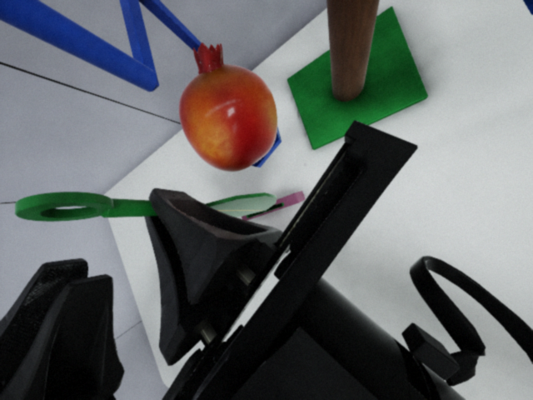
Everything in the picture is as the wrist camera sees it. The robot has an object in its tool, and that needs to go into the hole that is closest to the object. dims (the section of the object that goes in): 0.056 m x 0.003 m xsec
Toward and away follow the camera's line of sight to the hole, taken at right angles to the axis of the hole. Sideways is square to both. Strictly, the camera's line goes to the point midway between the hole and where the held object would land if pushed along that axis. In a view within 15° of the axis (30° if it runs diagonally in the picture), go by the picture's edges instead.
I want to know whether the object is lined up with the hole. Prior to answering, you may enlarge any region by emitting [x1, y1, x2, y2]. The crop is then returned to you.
[80, 140, 320, 380]
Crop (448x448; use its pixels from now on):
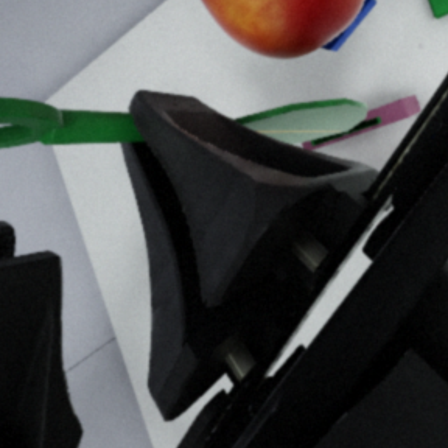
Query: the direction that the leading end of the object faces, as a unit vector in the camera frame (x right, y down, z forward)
[0.43, 0.05, 0.90]
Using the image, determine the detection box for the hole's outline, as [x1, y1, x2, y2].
[313, 117, 378, 145]
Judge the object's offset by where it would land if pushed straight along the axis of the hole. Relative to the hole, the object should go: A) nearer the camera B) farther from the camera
B
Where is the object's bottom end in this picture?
(347, 129)
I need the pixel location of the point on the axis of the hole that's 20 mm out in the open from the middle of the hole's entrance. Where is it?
(332, 137)
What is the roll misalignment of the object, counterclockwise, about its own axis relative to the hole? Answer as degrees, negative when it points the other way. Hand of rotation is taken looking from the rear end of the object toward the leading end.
1
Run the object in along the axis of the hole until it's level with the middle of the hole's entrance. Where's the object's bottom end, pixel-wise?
(350, 128)
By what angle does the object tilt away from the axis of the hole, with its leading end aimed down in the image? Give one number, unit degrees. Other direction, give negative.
9
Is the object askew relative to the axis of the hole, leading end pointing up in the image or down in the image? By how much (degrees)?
down, 9°
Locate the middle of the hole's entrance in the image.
(344, 132)
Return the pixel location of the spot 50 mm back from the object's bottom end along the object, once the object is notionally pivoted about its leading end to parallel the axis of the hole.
(312, 143)
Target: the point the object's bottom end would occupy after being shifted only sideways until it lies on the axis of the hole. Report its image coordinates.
(341, 133)
